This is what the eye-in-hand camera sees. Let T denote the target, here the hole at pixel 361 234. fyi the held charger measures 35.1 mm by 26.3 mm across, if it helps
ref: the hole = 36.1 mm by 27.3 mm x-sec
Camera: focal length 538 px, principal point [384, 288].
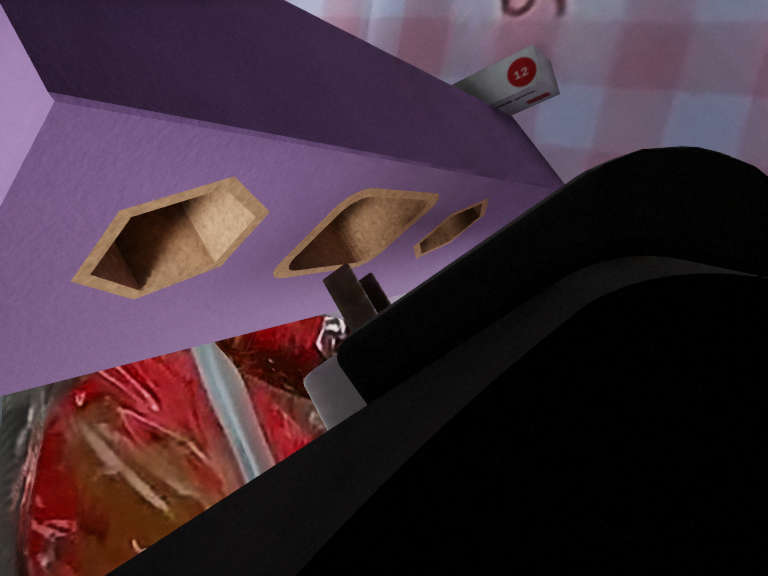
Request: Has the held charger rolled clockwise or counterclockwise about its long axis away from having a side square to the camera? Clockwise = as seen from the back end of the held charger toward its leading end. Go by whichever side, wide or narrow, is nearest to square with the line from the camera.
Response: counterclockwise

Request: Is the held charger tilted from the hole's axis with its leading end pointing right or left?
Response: right

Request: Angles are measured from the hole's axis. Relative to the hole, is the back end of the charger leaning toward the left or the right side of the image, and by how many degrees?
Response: Toward the left side, 2 degrees

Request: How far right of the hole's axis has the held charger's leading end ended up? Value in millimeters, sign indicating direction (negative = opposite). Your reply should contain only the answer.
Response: -8

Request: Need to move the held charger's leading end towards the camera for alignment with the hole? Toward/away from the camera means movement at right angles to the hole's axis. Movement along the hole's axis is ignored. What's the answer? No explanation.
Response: no

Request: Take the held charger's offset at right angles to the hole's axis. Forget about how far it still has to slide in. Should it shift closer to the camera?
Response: No

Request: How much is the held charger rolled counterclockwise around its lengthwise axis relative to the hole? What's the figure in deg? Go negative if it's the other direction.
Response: -16

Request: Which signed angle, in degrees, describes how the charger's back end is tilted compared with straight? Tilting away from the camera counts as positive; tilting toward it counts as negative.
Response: -4°
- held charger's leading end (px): [348, 275]
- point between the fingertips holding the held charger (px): [466, 458]
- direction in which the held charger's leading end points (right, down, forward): [-0.49, -0.82, 0.28]
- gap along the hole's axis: 13 mm
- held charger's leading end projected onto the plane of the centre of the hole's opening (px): [316, 225]
